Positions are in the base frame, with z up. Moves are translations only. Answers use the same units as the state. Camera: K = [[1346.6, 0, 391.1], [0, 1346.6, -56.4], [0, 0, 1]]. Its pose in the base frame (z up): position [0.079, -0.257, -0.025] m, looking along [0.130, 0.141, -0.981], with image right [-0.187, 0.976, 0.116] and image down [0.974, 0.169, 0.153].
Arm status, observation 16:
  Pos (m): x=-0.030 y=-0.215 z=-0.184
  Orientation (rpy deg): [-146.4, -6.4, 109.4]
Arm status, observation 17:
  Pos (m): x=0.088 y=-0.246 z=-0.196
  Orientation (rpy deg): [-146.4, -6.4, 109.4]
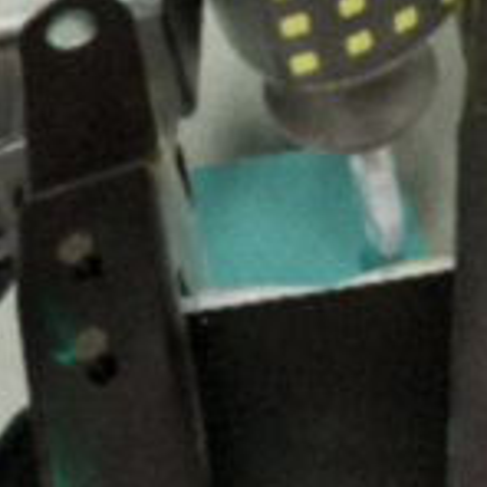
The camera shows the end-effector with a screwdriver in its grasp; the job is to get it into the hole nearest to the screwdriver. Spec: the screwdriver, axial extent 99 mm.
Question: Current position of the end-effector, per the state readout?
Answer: x=0.088 y=-0.246 z=-0.196
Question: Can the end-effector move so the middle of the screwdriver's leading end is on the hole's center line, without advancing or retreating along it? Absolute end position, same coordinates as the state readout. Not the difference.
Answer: x=0.088 y=-0.247 z=-0.196
